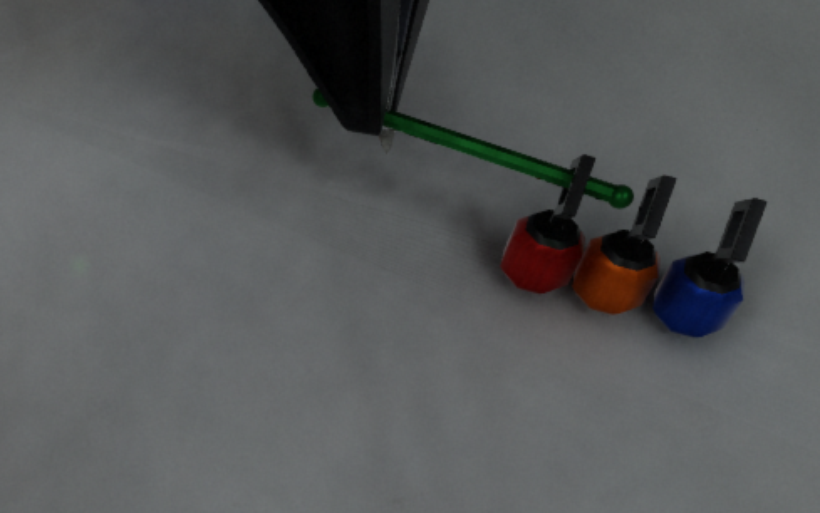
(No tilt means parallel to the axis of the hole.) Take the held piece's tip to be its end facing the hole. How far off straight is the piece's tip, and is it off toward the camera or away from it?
13°, toward the camera
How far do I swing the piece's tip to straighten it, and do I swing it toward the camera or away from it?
13°, away from the camera
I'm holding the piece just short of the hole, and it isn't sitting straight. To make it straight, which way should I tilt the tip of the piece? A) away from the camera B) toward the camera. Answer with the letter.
A
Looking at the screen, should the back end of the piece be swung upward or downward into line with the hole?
downward
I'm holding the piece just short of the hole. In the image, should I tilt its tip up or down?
Up
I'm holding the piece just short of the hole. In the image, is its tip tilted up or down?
Down
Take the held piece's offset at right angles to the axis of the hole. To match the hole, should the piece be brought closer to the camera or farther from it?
Farther
